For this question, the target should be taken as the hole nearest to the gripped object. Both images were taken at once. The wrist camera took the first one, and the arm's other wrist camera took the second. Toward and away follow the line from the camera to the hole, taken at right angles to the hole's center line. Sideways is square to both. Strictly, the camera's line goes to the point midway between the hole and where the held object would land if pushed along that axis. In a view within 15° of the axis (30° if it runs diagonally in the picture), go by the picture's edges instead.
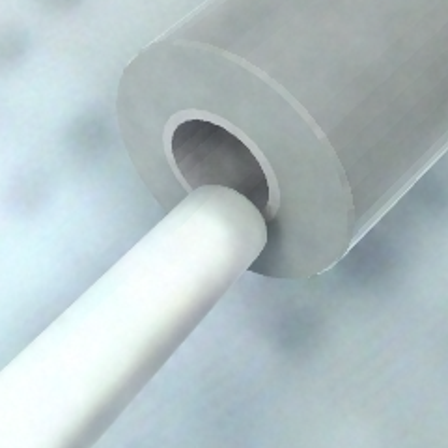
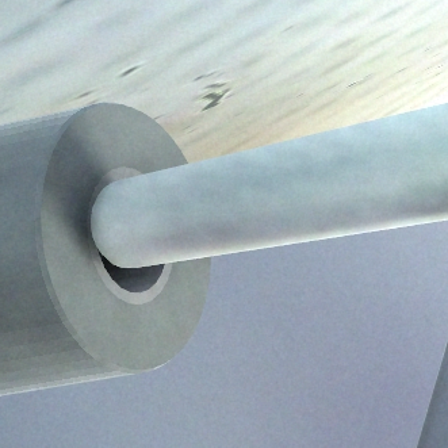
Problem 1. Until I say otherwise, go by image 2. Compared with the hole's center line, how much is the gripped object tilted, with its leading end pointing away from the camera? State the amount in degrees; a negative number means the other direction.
3
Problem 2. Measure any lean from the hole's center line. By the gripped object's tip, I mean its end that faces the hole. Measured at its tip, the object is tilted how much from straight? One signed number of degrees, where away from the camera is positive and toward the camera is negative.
+3°
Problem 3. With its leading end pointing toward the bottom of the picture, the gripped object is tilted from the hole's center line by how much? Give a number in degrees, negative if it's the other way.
0
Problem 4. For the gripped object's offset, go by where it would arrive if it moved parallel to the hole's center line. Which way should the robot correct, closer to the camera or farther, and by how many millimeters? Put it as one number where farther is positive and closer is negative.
+4.8 mm
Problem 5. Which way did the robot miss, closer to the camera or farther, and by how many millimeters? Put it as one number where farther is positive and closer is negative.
-4.8 mm
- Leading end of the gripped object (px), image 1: [234, 213]
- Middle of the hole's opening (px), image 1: [217, 170]
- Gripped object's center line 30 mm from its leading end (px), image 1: [52, 404]
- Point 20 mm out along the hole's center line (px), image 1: [91, 280]
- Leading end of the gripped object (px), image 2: [114, 226]
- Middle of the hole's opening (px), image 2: [132, 235]
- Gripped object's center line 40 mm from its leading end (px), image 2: [420, 168]
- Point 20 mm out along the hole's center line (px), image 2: [281, 206]
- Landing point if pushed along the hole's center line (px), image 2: [104, 228]
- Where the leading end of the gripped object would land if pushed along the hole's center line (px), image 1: [242, 205]
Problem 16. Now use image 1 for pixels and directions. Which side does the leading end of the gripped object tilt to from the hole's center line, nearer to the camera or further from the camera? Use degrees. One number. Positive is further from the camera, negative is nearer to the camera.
0
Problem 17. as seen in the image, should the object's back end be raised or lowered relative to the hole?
it should be raised.
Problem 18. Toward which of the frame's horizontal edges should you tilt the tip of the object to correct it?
Toward the bottom edge
